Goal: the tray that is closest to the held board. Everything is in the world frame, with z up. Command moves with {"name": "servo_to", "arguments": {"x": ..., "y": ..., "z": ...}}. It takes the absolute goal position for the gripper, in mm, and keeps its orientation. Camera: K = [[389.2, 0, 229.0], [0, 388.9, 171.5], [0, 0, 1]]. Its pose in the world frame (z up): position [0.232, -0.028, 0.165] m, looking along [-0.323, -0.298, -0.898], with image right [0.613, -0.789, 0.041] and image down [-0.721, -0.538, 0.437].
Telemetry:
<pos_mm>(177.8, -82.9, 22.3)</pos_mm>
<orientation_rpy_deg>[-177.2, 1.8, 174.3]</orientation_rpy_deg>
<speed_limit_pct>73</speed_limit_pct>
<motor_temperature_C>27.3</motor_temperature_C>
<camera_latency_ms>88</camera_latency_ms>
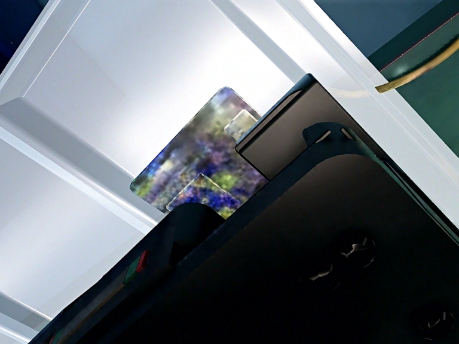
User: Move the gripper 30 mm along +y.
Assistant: {"name": "servo_to", "arguments": {"x": 177.8, "y": -52.9, "z": 22.3}}
